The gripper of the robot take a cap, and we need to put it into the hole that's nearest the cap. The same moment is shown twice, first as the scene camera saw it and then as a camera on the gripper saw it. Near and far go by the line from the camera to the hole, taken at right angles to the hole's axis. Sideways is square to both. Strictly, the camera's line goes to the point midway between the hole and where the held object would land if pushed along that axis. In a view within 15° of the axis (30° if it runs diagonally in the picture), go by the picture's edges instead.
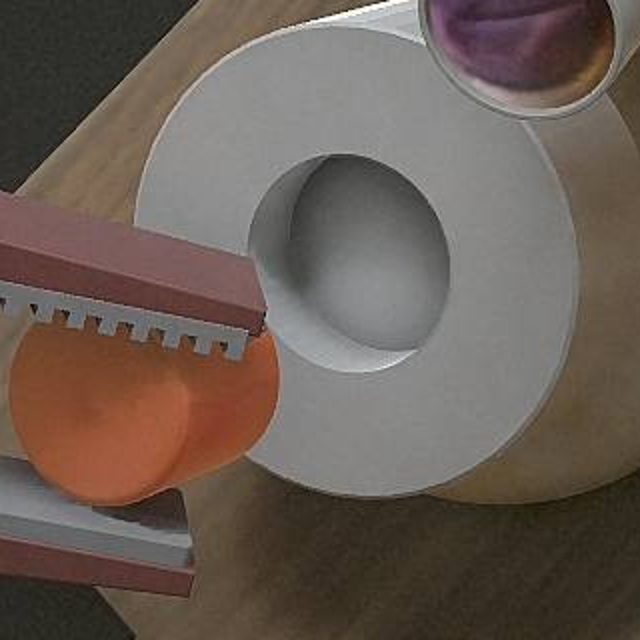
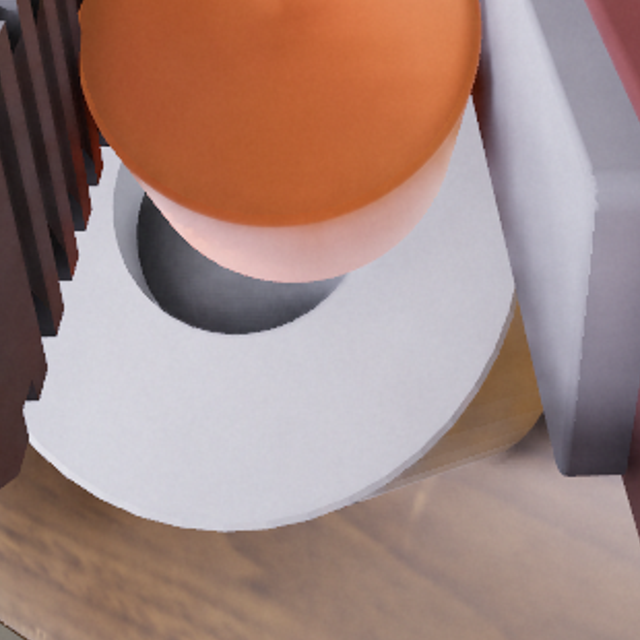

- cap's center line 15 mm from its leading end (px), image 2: (285, 57)
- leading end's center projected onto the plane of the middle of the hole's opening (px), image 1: (309, 311)
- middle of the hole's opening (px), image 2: (241, 193)

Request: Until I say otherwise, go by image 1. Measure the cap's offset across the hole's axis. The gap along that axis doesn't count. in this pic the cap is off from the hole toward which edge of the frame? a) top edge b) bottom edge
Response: b
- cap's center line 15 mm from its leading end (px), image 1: (132, 389)
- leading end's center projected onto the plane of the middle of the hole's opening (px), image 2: (314, 220)
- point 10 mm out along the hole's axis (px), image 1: (318, 276)

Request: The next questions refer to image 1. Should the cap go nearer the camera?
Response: Yes
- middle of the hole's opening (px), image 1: (347, 263)

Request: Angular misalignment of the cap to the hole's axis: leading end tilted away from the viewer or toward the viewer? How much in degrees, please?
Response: toward, 3 degrees

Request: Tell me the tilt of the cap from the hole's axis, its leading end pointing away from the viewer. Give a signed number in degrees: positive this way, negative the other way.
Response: -3
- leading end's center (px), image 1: (189, 367)
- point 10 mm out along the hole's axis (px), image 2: (232, 170)

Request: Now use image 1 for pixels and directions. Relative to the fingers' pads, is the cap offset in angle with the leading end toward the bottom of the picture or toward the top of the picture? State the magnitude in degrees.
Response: 0 degrees
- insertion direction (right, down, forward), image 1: [0.43, -0.17, 0.88]
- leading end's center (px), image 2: (295, 114)
